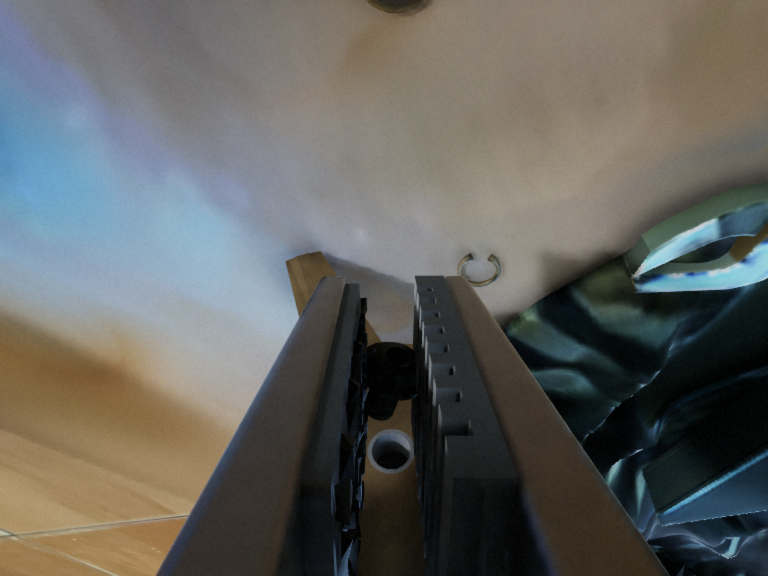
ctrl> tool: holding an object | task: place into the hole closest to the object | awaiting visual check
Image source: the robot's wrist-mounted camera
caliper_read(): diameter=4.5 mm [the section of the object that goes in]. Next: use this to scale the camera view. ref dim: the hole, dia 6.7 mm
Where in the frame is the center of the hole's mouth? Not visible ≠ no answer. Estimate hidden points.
x=391, y=450

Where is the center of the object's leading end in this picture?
x=378, y=409

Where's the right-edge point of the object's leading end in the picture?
x=393, y=410

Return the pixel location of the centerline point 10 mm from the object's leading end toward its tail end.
x=395, y=363

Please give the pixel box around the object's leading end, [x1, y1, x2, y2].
[363, 397, 393, 422]

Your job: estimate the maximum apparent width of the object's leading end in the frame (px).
31

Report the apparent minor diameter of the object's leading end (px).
24

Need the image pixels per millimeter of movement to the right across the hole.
5.7

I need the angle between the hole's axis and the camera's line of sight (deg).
27.8

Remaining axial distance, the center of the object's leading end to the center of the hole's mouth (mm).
15.9 mm

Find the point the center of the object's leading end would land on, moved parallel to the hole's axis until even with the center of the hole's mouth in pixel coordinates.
x=384, y=460

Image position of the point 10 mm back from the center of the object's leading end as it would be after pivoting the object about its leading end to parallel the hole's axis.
x=373, y=368

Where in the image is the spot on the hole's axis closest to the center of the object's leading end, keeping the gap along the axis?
x=386, y=399

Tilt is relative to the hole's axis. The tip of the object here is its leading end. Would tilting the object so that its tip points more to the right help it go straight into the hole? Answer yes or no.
yes

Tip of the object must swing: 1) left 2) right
2

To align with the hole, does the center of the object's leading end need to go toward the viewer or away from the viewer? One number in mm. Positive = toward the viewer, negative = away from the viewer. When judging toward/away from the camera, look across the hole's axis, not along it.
-1.6

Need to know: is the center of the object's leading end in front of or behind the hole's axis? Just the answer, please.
in front

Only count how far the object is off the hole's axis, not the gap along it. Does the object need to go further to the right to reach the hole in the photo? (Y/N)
Y

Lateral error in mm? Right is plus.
-1.3 mm

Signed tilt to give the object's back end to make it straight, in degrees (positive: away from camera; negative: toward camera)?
-4.6°

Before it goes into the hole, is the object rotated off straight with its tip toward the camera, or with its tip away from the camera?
It's rotated with its tip toward the camera.
